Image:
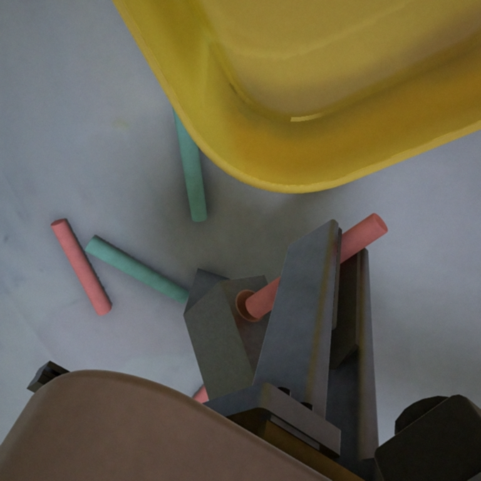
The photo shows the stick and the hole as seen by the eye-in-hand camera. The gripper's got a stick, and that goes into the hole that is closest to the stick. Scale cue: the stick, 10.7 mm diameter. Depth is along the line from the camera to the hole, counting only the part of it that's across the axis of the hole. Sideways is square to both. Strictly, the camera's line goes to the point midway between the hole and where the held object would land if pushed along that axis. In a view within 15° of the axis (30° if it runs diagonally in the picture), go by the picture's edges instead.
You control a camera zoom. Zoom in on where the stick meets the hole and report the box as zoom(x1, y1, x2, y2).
zoom(190, 250, 290, 350)
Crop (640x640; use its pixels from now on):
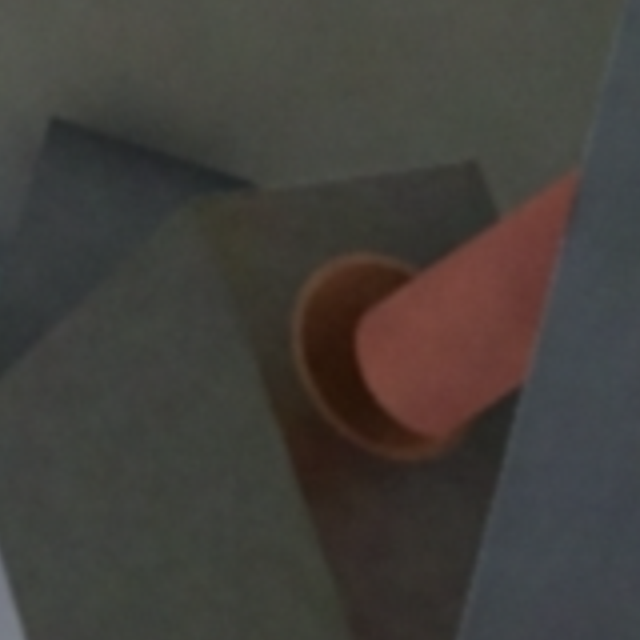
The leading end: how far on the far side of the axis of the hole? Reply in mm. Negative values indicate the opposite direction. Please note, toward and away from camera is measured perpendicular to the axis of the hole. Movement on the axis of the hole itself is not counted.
-2.0
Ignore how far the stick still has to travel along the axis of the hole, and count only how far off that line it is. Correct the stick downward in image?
No
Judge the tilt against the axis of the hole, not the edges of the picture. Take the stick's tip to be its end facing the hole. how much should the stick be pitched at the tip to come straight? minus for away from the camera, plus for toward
-15°
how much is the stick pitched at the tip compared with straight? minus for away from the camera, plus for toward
+15°
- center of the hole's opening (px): [388, 355]
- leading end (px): [405, 372]
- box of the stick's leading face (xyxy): [353, 308, 457, 437]
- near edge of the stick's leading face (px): [372, 398]
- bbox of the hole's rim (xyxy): [301, 263, 473, 449]
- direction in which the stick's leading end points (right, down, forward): [-0.66, 0.54, 0.52]
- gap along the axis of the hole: 2.9 mm
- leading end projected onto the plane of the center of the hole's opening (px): [386, 386]
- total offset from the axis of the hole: 2.7 mm
